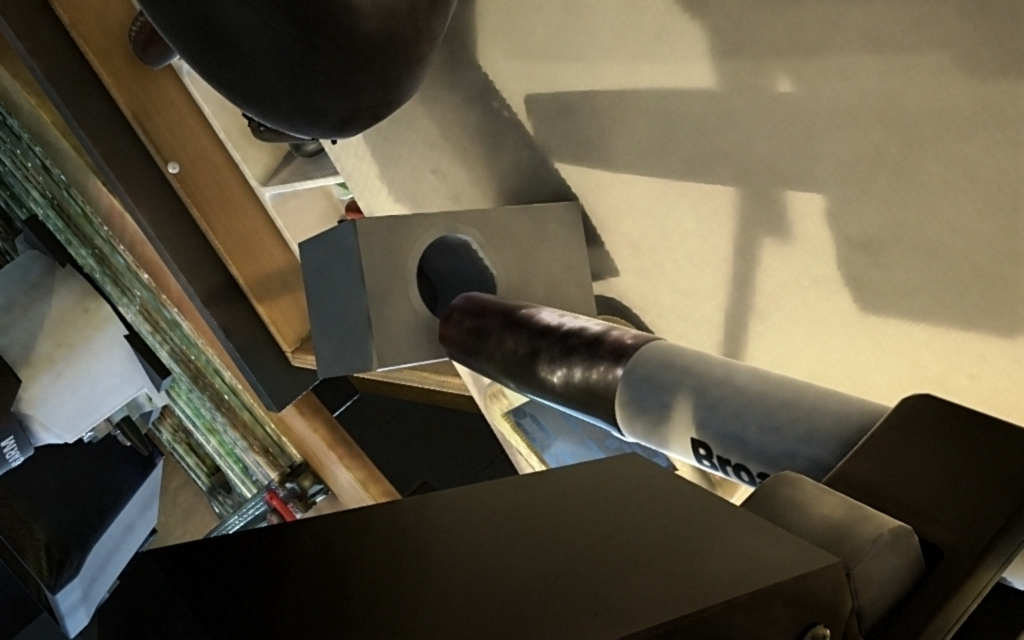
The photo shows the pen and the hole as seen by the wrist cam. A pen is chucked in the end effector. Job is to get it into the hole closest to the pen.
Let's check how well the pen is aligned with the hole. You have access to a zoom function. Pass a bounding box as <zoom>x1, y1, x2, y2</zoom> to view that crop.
<zoom>270, 130, 690, 550</zoom>
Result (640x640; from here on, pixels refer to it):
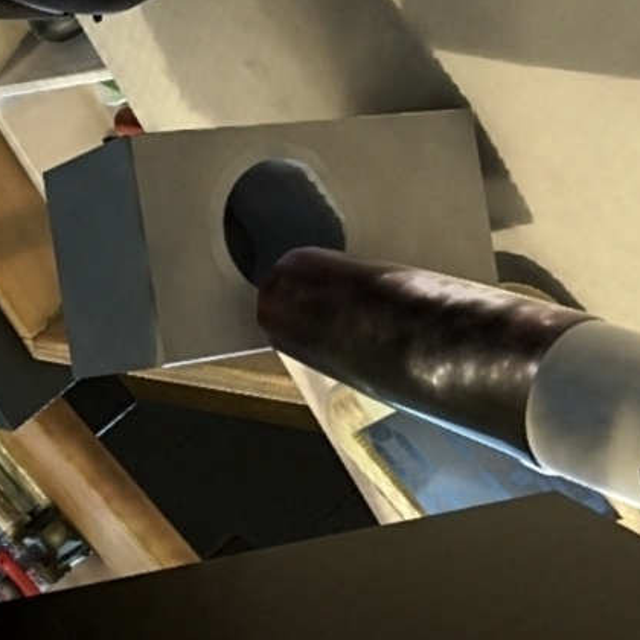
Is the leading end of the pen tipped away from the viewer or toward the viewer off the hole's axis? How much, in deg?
7 degrees toward
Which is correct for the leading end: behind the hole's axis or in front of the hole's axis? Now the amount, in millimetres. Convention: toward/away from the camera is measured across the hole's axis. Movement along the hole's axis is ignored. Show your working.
Leading end at (297, 300), hole at (286, 228)
Gap along the axis ≈ 6.8 mm
Pushed straight in, it lands at (274, 304)
Its miss has a component of 29.2 px toward the viewer
Scale that way ≈ 6.11 px/mm
Offset = 29.2 / 6.11 = 4.8 mm
=> 4.8 mm in front
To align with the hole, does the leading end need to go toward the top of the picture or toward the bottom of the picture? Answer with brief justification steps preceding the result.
Leading end at (297, 300), hole at (286, 228)
Gap along the axis ≈ 6.8 mm
Pushed straight in, it lands at (274, 304)
Its miss has a component of 71.9 px toward the bottom of the picture
Scale that way ≈ 6.99 px/mm
Offset = 71.9 / 6.99 = 10.3 mm
=> Up
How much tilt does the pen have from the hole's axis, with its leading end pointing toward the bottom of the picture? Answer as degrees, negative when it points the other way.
-19
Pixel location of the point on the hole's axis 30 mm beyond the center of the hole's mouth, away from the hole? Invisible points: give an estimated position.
(399, 197)
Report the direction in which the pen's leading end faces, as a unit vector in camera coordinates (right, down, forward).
[-0.66, -0.21, 0.73]
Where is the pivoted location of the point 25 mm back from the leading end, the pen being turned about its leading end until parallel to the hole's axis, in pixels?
(394, 282)
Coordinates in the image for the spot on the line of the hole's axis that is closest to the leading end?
(310, 221)
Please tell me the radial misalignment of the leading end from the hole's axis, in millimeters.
11.4
